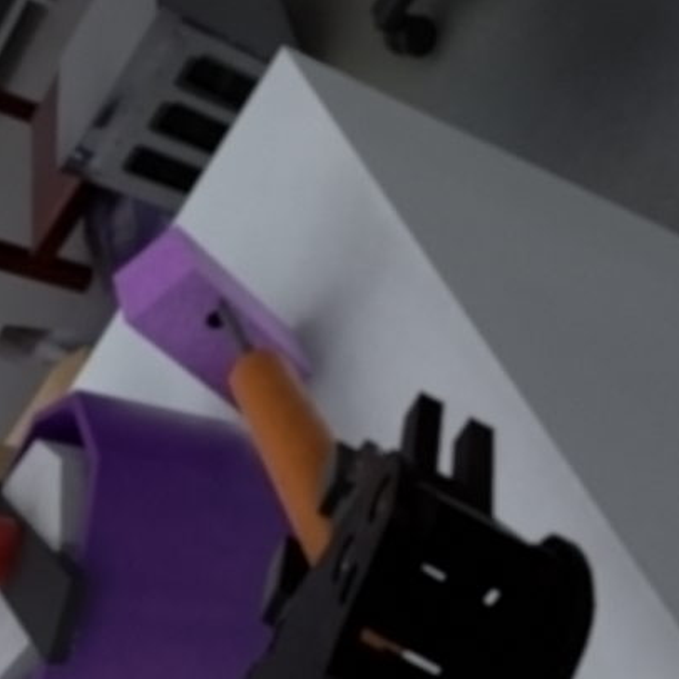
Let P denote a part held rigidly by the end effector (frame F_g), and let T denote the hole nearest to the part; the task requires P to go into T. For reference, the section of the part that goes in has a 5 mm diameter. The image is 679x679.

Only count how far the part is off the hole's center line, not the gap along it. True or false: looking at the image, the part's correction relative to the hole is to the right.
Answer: False

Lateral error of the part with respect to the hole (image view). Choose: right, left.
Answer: Right

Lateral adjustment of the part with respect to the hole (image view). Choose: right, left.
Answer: Left

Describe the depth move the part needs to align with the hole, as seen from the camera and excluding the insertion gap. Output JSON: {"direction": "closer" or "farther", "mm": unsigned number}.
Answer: {"direction": "farther", "mm": 7.8}

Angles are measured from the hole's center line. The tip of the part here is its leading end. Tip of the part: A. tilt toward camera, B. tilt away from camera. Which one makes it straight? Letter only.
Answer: A
